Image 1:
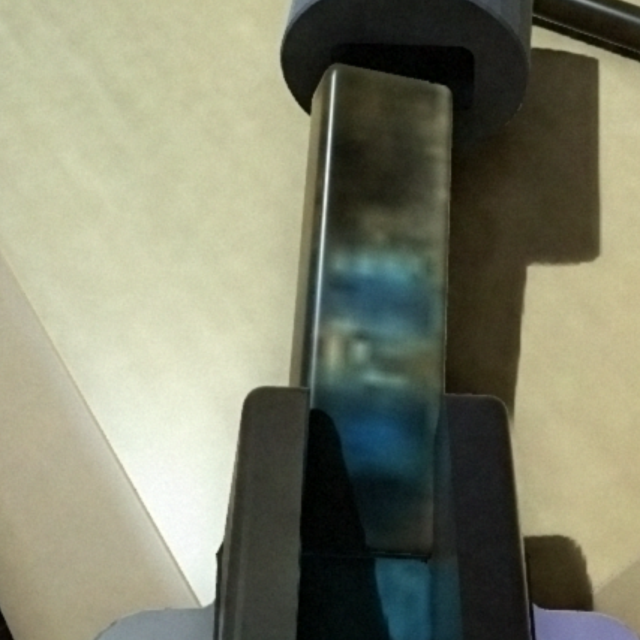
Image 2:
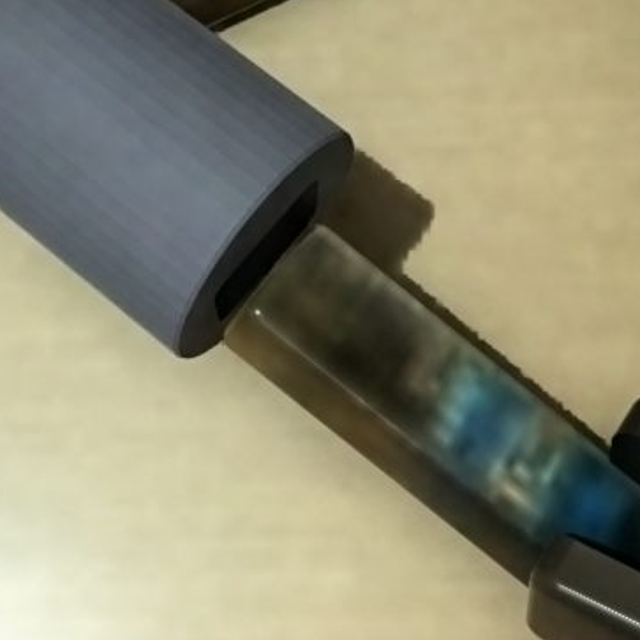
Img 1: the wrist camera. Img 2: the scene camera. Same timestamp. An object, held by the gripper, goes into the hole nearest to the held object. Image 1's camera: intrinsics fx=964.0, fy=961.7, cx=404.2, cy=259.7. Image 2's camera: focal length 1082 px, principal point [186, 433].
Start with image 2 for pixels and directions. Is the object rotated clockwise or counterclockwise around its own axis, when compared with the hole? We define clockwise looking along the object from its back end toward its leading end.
Clockwise
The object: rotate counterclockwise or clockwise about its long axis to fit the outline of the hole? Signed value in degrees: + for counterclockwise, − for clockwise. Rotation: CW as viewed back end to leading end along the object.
23
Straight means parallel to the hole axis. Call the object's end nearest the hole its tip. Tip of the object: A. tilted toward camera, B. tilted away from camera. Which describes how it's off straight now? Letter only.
A
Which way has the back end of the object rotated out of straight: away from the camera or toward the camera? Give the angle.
Away from the camera, 14°
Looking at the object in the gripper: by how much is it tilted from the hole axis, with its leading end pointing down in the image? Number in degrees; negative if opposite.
-1
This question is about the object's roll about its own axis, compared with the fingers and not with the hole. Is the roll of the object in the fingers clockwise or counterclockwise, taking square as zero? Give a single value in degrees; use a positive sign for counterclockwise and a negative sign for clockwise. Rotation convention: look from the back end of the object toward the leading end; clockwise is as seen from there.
-12
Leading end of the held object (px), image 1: [382, 87]
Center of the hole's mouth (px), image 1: [403, 77]
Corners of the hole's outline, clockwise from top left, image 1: [328, 42], [474, 46], [474, 111], [339, 106]
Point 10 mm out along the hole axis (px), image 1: [395, 131]
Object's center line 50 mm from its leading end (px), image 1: [362, 440]
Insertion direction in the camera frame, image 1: [0.10, -0.84, 0.54]
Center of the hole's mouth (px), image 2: [267, 252]
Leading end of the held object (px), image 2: [265, 278]
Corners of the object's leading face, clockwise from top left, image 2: [318, 212], [245, 306], [214, 343], [283, 253]
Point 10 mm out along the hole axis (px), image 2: [327, 299]
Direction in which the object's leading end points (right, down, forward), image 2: [-0.78, -0.62, -0.05]
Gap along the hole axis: 2.1 mm
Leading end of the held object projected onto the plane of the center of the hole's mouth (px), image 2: [253, 268]
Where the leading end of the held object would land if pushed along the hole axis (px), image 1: [384, 77]
